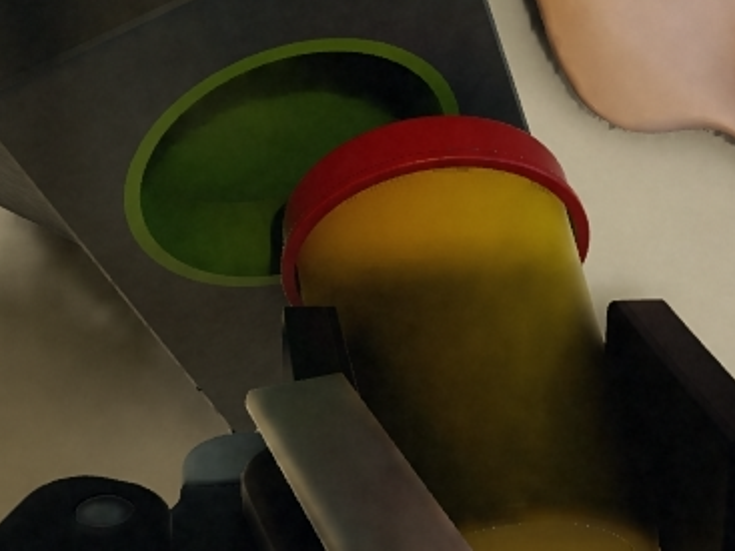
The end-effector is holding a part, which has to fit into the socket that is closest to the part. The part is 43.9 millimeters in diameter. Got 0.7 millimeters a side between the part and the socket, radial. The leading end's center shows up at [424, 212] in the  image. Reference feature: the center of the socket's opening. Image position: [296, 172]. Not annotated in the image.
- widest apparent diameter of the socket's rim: 319 px
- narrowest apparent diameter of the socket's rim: 206 px
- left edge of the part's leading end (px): [288, 250]
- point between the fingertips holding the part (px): [473, 373]
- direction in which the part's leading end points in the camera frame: [-0.08, -0.68, 0.73]
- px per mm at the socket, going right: 7.0
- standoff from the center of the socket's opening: 4.9 mm
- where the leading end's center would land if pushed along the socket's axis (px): [412, 188]
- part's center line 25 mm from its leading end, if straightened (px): [489, 350]
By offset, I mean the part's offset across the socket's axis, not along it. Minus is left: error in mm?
14.6 mm
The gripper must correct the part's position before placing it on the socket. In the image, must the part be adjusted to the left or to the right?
To the left
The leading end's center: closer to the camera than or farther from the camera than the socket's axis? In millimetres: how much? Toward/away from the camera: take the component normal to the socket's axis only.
14.1 mm farther
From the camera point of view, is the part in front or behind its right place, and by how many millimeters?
Behind, 14.1 mm
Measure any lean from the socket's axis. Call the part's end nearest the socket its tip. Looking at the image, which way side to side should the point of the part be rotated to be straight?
Left
